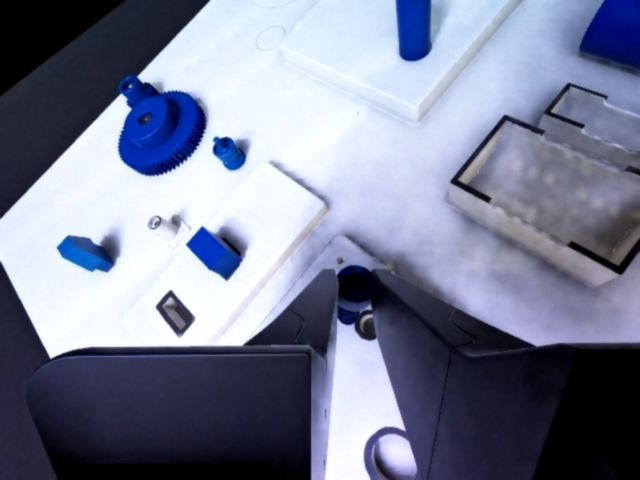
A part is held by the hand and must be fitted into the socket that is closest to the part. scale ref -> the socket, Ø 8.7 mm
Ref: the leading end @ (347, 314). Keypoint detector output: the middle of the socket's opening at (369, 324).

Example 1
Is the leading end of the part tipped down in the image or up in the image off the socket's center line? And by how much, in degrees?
down, 10.2 deg
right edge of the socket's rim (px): (380, 324)
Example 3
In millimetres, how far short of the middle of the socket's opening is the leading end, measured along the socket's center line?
Unclear from nearly end-on: about 10 to 26 mm. A look from the side would settle it.
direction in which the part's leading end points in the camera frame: [-0.01, 0.51, 0.86]
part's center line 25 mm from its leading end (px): (353, 289)
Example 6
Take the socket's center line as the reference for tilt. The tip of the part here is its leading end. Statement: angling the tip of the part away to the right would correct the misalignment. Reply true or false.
true
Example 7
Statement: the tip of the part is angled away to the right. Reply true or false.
false
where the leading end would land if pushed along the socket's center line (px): (356, 320)
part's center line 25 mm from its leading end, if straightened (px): (330, 303)
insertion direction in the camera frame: [0.28, 0.34, 0.90]
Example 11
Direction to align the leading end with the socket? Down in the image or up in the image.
down
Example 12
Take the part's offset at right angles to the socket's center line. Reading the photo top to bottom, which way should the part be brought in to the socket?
Toward the bottom
